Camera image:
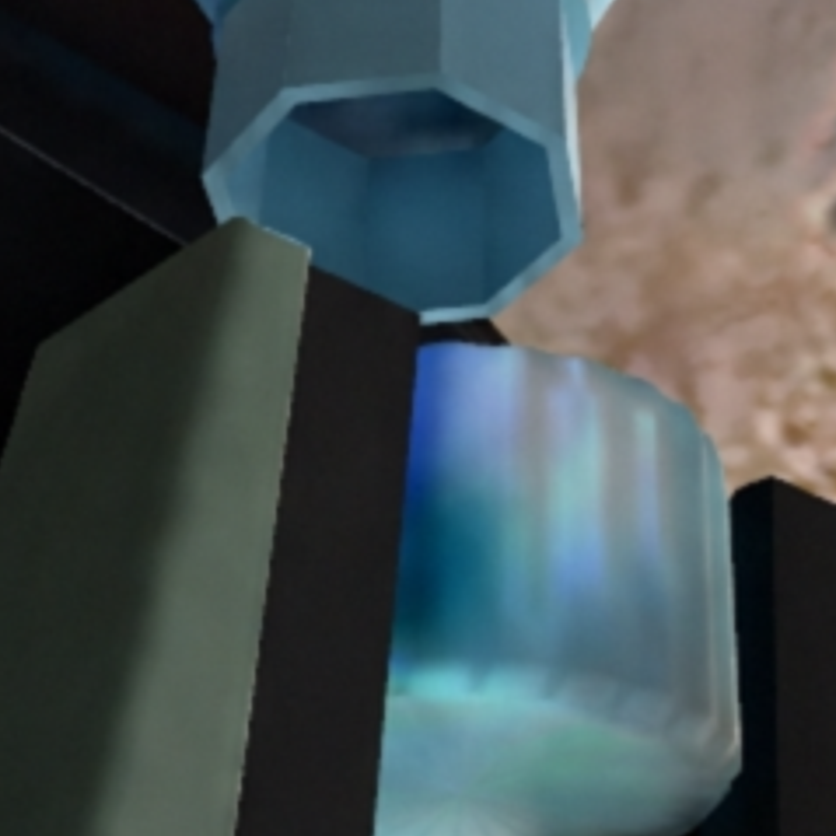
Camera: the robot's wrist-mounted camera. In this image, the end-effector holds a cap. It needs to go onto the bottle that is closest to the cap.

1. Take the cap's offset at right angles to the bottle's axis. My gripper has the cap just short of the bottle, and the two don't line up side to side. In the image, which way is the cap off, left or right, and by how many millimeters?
Right, 5 mm

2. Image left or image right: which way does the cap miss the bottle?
Image right

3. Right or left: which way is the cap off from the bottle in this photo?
It's off to the right.

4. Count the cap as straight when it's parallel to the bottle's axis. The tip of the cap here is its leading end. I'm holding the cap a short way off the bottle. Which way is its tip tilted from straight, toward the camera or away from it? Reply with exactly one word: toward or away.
toward

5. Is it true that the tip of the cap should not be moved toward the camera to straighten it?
Yes

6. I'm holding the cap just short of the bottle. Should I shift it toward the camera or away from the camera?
I should shift it toward the camera.

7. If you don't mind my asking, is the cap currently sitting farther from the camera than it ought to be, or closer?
farther
